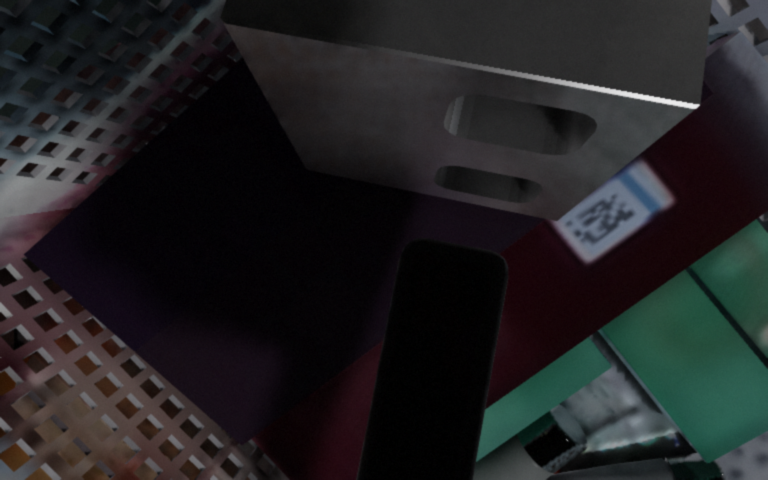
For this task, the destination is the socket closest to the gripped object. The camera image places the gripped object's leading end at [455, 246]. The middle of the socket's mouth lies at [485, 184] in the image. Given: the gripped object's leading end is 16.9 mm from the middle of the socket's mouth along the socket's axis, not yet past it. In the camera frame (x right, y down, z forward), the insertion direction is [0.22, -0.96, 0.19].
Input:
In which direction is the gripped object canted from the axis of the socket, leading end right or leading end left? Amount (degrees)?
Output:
1.0 degrees left
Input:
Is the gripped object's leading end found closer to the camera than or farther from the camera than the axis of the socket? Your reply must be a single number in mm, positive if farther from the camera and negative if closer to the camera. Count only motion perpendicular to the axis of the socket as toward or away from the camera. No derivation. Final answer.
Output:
-4
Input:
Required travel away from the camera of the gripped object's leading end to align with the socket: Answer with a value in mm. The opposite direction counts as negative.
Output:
4
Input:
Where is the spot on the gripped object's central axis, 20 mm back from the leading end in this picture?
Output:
[438, 336]
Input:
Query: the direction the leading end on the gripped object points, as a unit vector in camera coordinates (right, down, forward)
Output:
[0.21, -0.96, 0.19]
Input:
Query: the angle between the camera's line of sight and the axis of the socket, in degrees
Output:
70.5
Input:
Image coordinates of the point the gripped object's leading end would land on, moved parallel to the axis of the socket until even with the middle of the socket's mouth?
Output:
[469, 175]
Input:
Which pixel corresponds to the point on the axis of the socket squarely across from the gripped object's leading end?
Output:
[472, 253]
